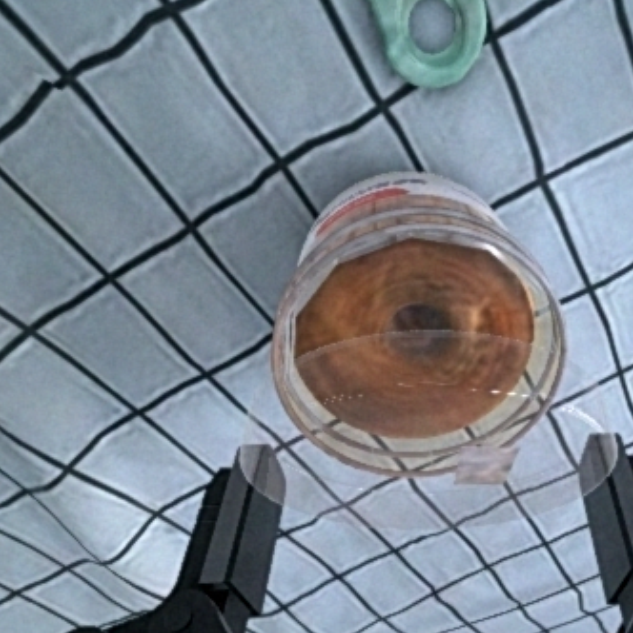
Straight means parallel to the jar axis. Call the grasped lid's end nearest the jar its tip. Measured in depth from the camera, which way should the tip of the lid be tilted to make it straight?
Away from the camera
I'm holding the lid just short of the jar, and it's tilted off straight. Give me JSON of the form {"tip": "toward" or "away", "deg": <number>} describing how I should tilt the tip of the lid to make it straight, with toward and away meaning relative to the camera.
{"tip": "away", "deg": 23}
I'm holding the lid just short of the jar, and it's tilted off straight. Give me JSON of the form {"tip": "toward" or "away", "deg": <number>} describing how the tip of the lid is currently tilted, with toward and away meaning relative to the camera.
{"tip": "toward", "deg": 23}
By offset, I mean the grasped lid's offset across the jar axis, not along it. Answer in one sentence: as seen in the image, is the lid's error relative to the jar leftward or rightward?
Its error is leftward.
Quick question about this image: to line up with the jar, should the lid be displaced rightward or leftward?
It should be displaced rightward.
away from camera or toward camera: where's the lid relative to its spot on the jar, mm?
away from camera, 3.5 mm
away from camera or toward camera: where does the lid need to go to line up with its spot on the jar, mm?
toward camera, 3.5 mm
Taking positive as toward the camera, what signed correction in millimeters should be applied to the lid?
+3.5 mm
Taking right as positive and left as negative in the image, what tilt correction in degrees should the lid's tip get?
-7°
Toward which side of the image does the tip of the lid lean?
Right
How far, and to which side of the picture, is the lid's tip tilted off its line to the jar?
7° to the right
